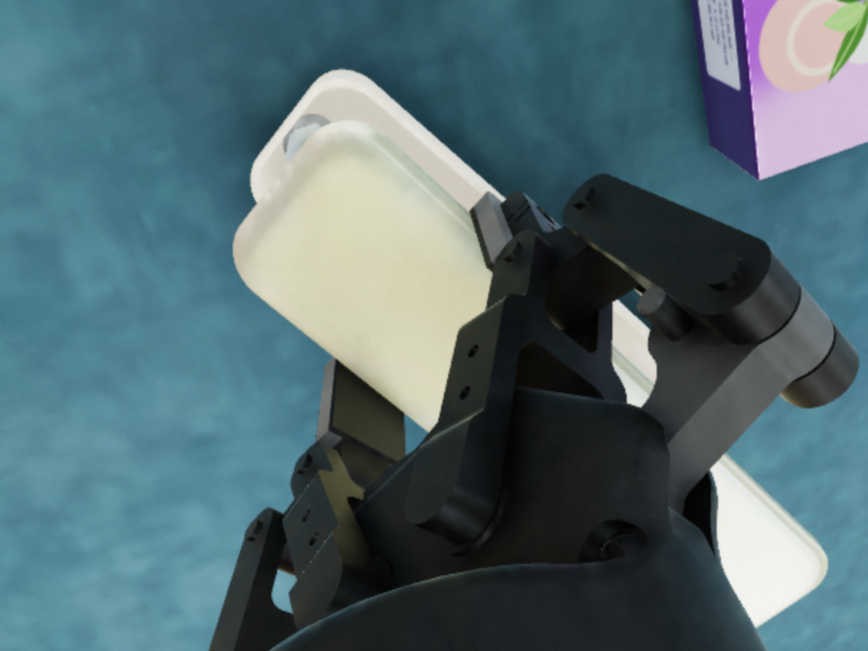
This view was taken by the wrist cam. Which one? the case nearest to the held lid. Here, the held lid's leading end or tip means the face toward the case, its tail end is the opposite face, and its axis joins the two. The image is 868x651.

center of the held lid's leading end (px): [564, 424]
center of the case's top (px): [528, 322]
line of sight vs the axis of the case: 31.5 degrees
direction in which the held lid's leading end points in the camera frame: [-0.03, -0.42, 0.91]
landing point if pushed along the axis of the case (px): [531, 332]
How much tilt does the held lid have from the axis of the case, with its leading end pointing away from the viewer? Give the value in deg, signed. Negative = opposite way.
12.0
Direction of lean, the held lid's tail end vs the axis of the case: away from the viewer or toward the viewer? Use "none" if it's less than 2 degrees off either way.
toward
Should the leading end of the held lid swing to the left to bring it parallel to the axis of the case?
yes
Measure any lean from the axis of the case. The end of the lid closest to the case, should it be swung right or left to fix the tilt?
It should be swung left.
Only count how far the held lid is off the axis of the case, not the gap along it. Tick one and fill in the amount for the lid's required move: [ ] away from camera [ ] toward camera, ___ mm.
Toward camera, 4.5 mm
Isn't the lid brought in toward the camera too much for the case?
No
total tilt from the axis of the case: 13.7 degrees
